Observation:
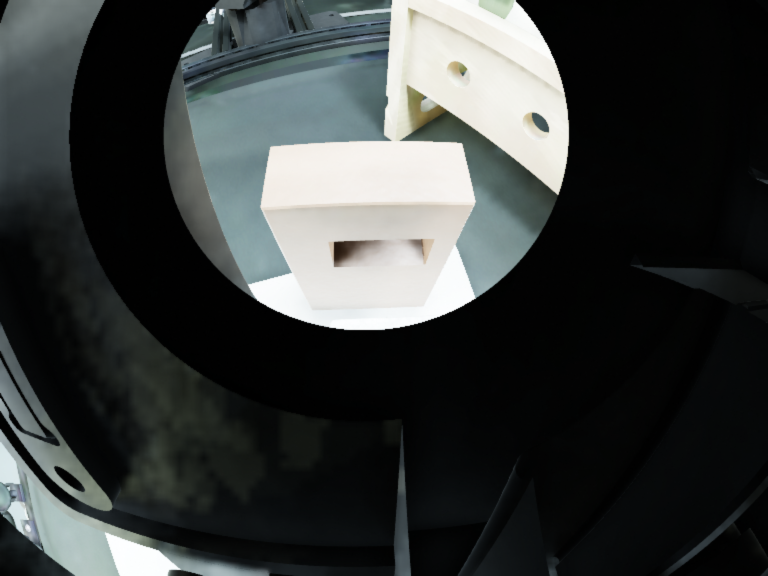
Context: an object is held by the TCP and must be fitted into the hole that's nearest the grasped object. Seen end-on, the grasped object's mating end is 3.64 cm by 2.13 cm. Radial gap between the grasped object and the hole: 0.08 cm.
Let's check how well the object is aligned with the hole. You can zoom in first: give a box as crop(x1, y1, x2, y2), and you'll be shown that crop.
crop(290, 160, 490, 360)
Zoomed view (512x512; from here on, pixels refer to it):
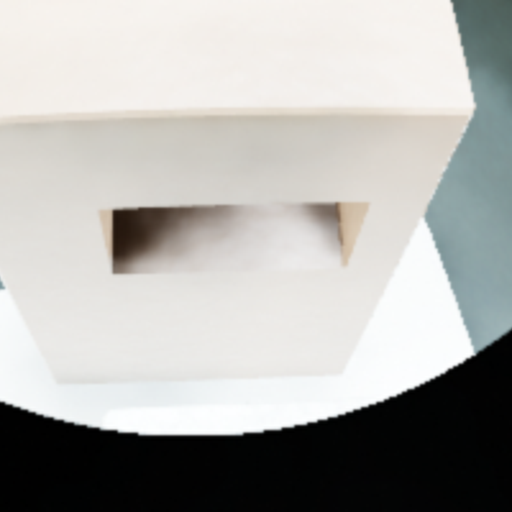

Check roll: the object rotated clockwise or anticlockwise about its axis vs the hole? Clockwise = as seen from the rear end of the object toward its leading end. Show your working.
Across its leading end, its midline runs from [112, 428] to [377, 415]
Matched to the hole, that would run from [111, 427] to [376, 416]
So it's rolled about 2° anticlockwise
Answer: Anticlockwise

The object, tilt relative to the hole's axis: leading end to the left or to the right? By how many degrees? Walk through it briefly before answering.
Leading end at [245, 422]
10 mm back along its center line: [249, 495]
If it were straight, that would be at [249, 495]
The difference has a component of 0.1 px to the right
At about 7.57 px/mm, that's 0.1 / 7.57 = 0.0 mm
Its rear end leans asin(0.0 / 10) = 0° that way
Answer: 0°

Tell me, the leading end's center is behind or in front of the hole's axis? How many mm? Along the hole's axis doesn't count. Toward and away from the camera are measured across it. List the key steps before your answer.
Leading end at [245, 422], hole at [232, 240]
Gap along the axis ≈ 28.8 mm
Pushed straight in, it lands at [234, 230]
Its miss has a component of 10.1 px toward the viewer
Scale that way ≈ 2.97 px/mm
Offset = 10.1 / 2.97 = 3.4 mm
Answer: In front, 3.4 mm

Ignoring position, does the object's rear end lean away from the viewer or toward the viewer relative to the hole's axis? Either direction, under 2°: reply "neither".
neither

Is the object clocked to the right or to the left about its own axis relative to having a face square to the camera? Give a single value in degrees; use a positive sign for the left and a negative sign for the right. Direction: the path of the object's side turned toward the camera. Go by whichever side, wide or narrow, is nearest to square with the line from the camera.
-2
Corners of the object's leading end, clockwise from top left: [101, 408], [391, 394], [365, 432], [120, 444]
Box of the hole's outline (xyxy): [97, 201, 370, 275]
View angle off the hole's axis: 64°
